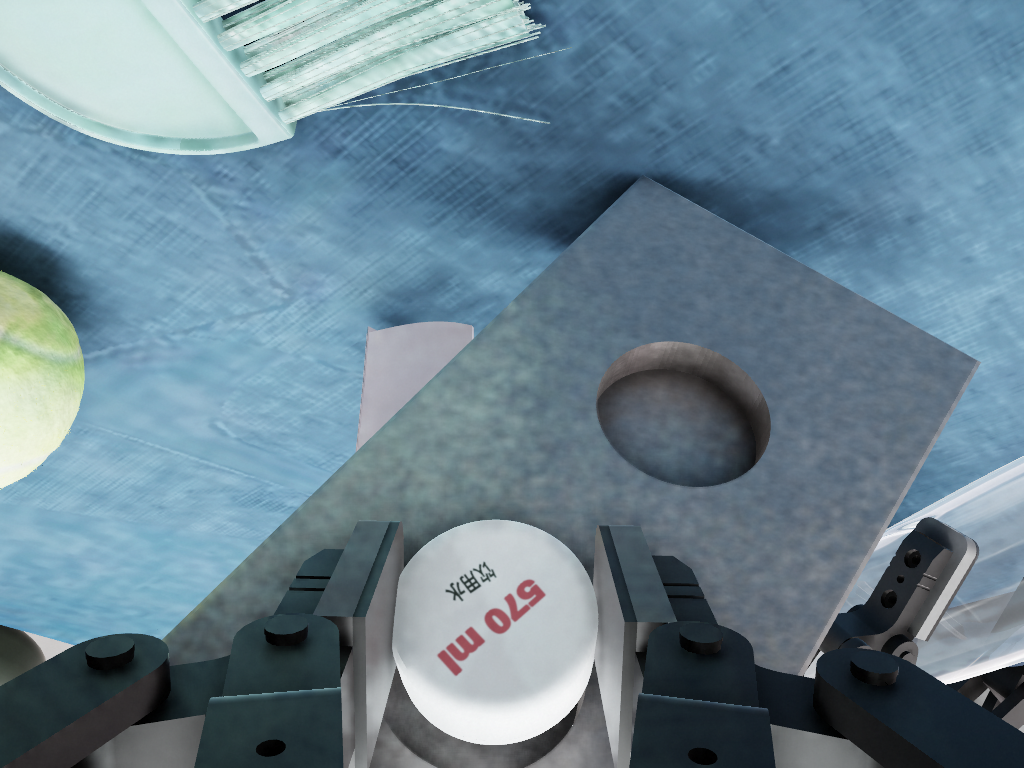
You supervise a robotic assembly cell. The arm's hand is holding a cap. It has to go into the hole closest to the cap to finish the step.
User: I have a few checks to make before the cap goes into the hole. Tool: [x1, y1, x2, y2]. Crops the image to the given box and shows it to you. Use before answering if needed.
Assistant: [210, 338, 640, 768]
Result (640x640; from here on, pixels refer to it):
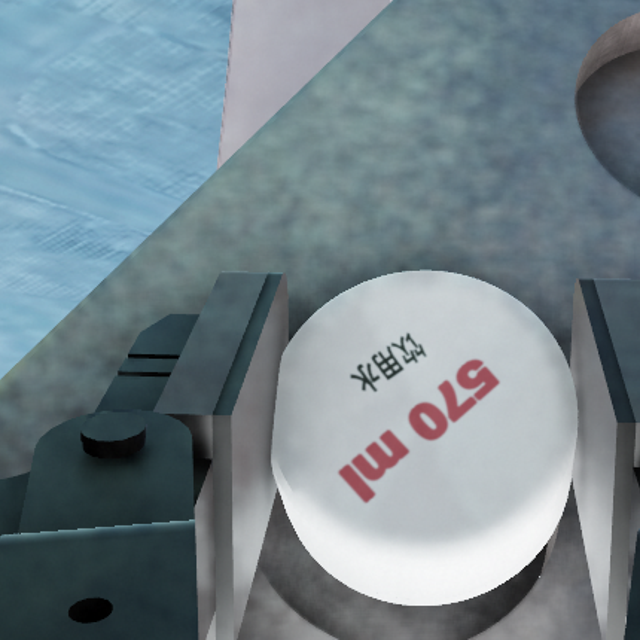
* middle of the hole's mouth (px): [403, 487]
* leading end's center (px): [426, 463]
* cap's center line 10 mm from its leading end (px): [422, 430]
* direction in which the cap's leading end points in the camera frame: [0.03, 0.58, 0.81]
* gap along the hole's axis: 5.7 mm
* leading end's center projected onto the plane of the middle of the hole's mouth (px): [422, 481]
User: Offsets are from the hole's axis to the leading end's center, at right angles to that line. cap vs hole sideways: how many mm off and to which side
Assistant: 2.1 mm, right
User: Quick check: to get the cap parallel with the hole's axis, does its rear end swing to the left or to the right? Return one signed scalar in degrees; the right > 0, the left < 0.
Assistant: 7
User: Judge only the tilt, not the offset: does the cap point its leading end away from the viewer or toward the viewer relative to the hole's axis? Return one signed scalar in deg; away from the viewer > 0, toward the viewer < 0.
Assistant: 1
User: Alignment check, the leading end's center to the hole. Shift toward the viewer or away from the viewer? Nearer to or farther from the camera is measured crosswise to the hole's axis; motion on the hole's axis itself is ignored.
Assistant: toward
